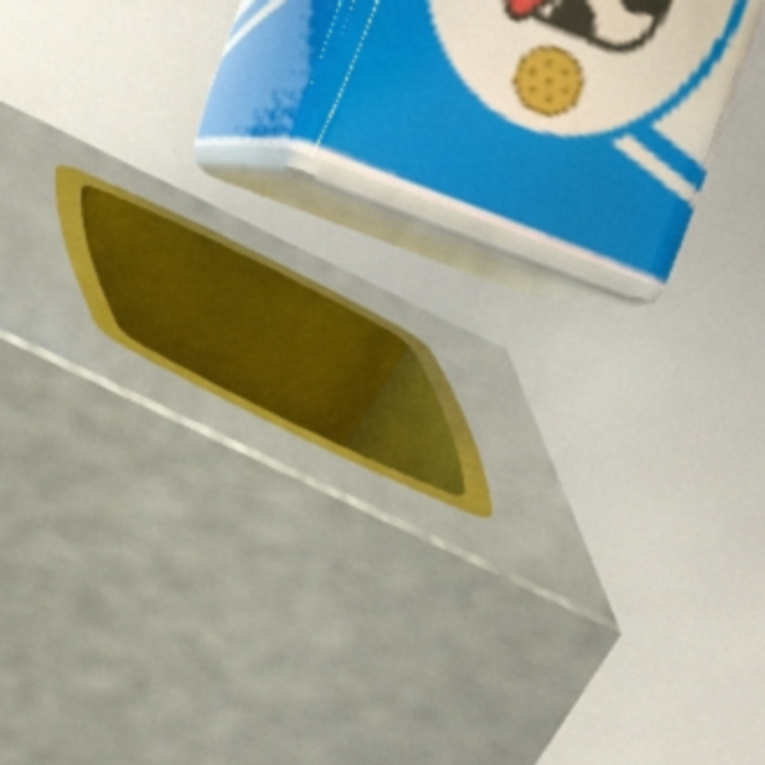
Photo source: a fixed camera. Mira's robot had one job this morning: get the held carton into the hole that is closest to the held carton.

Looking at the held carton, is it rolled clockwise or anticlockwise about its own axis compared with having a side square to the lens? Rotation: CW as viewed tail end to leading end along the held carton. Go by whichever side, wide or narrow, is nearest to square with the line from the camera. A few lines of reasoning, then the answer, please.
Across its leading end, its midline runs from (232, 169) to (595, 306)
Square to the camera, that would run from (224, 171) to (607, 306)
So it's rolled about 17° anticlockwise
Answer: Anticlockwise
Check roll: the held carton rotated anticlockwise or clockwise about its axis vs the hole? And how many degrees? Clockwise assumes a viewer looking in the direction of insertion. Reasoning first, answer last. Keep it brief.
Across its leading end, its midline runs from (232, 169) to (595, 306)
Matched to the hole, that would run from (233, 169) to (594, 306)
So it's rolled about 1° clockwise
Answer: 1° clockwise
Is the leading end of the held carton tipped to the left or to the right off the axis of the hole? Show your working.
Leading end at (415, 238)
20 mm back along its center line: (484, 44)
If it were straight, that would be at (522, 67)
The difference has a component of 44.7 px to the left
At about 10.4 px/mm, that's 44.7 / 10.4 = 4.3 mm
Its tail end leans asin(4.3 / 20) = 12° that way, so its leading end points to the right
Answer: Right
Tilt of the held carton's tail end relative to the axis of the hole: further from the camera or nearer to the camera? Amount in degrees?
20° further
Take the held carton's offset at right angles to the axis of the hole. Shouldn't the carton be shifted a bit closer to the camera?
No
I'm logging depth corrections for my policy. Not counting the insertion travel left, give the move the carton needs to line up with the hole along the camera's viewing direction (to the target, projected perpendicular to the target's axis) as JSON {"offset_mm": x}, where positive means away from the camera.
{"offset_mm": 21.1}
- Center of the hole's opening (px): (270, 337)
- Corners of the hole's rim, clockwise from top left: (68, 169), (417, 339), (481, 513), (110, 335)
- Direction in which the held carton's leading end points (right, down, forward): [-0.33, 0.94, -0.01]
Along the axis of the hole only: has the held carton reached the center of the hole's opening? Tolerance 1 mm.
No
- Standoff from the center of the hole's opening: 22.8 mm
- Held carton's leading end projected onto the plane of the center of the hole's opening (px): (296, 429)
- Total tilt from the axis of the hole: 24°
